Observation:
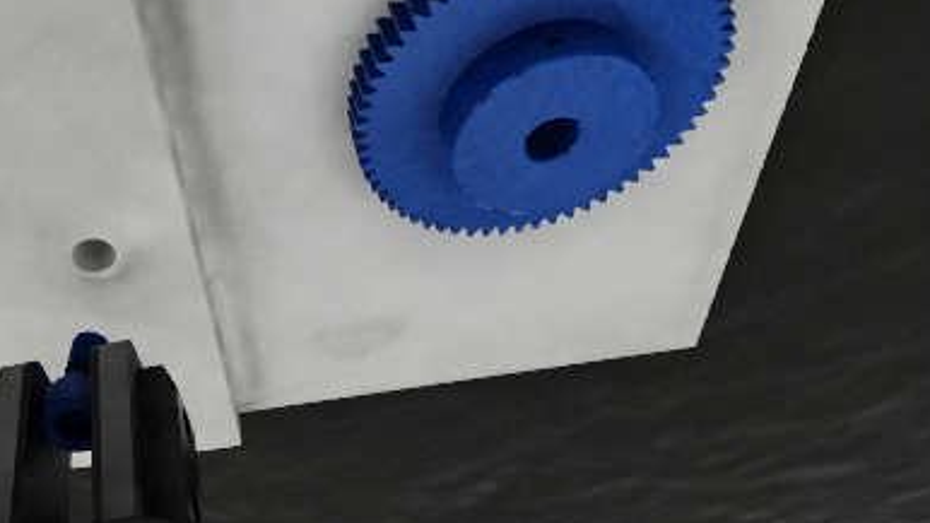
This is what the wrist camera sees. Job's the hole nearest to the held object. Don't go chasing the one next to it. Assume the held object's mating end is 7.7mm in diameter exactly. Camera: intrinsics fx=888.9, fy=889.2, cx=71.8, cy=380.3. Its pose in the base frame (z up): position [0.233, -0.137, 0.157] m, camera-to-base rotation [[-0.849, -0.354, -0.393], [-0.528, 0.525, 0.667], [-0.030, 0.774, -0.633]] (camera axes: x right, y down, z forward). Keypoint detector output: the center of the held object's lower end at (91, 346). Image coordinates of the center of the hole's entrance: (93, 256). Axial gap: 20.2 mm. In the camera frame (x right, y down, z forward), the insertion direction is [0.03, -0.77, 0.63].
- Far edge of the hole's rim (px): (93, 272)
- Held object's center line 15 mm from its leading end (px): (82, 388)
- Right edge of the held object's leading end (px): (111, 348)
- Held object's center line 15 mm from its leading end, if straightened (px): (90, 407)
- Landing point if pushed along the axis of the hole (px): (92, 275)
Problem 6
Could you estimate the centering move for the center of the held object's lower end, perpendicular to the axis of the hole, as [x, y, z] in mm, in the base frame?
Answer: [2.8, -4.6, 0.0]
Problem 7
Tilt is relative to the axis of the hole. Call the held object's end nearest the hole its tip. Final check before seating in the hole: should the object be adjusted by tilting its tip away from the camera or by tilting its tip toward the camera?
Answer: It should be adjusted by tilting its tip 17° toward the camera.
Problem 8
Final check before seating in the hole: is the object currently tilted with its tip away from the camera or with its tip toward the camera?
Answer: It is tilted with its tip 17° away from the camera.
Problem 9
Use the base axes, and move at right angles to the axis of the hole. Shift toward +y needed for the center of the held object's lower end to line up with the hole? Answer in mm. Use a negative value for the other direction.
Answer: -5
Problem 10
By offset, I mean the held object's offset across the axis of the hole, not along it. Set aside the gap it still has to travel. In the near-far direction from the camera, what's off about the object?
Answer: It's too far from the camera.
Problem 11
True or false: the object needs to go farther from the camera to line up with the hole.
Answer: False
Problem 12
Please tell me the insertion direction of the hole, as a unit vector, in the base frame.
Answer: [0.00, 0.00, -1.00]
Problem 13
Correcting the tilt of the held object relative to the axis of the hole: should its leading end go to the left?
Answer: Yes
